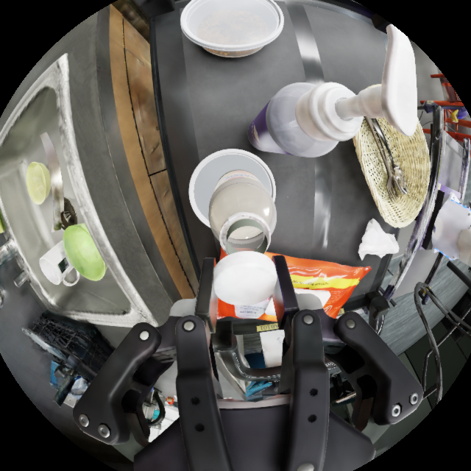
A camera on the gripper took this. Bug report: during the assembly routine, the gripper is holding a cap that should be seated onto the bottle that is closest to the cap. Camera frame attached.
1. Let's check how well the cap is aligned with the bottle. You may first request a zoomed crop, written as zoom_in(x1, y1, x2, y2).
zoom_in(180, 200, 310, 330)
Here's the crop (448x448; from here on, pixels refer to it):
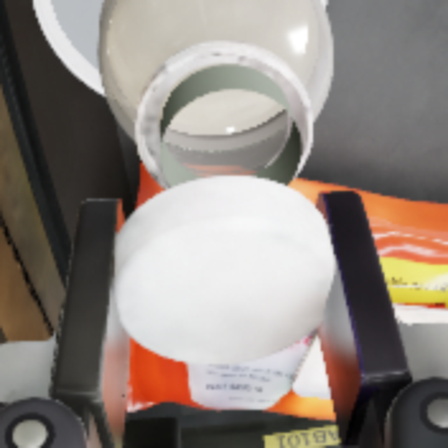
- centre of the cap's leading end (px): [223, 259]
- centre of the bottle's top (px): [224, 136]
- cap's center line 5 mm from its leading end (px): [226, 283]
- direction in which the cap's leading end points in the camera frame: [-0.06, -0.58, 0.81]
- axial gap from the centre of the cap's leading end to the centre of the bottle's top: 28.8 mm
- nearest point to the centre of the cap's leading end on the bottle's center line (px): [237, 226]
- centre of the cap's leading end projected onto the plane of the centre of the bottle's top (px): [213, 165]
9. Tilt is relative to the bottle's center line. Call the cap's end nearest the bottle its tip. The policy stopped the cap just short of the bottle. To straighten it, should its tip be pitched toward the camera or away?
Its tip should be pitched away from the camera.
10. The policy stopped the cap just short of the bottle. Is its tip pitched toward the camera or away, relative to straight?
Its tip is pitched toward the camera.
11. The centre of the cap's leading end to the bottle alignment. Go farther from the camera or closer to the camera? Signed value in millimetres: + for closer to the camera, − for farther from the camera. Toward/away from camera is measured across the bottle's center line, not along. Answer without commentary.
6.1
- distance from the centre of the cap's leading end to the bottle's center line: 6.7 mm
